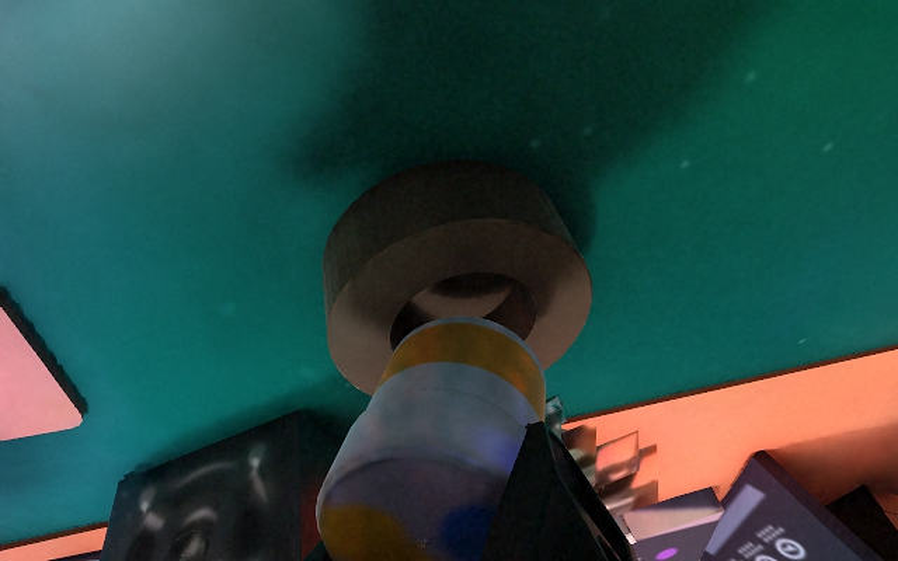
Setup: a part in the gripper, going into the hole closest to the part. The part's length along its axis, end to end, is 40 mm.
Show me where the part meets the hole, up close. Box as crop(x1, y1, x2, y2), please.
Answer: crop(260, 121, 700, 561)
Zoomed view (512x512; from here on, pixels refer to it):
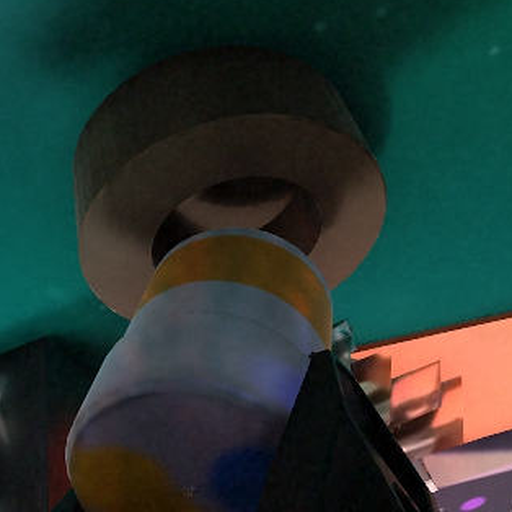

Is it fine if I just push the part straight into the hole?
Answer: No. Tilt the part's rear end 18° to the right and 22° further from the camera, pivoting on its leading end. Move the part 2.7 mm to the right and 1.8 mm further from the camera. Then guide it straight in.

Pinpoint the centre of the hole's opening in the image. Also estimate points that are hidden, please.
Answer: (238, 241)

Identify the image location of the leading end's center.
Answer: (240, 303)

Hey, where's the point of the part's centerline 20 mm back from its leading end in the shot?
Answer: (218, 384)

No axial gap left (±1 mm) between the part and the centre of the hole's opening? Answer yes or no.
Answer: no

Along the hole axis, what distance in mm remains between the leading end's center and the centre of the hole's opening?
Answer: 14.8 mm

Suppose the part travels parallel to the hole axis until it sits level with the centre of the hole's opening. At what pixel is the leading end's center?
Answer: (222, 239)

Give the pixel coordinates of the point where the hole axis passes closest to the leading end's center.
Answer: (257, 304)

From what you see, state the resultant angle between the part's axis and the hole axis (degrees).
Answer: 28°
